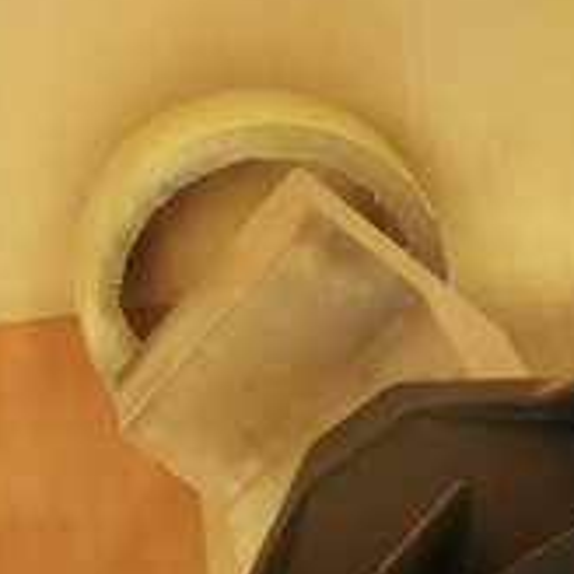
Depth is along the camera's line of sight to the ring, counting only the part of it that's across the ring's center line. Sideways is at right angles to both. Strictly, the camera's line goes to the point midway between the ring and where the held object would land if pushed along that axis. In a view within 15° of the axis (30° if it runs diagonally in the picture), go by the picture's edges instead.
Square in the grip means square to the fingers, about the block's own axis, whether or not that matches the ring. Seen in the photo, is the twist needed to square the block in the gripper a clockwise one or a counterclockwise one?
It's a clockwise twist.

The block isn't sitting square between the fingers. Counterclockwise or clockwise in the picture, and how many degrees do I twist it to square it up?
Clockwise, 3°

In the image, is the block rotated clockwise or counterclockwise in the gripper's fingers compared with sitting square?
counterclockwise

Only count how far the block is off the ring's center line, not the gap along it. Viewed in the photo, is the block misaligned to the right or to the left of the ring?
Right

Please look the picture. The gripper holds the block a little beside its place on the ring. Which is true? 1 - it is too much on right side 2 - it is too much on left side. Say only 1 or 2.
1

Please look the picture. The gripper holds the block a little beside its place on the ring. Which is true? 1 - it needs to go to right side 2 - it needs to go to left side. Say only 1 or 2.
2

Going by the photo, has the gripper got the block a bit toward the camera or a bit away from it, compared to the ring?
A bit away from the camera, 2.2 mm.
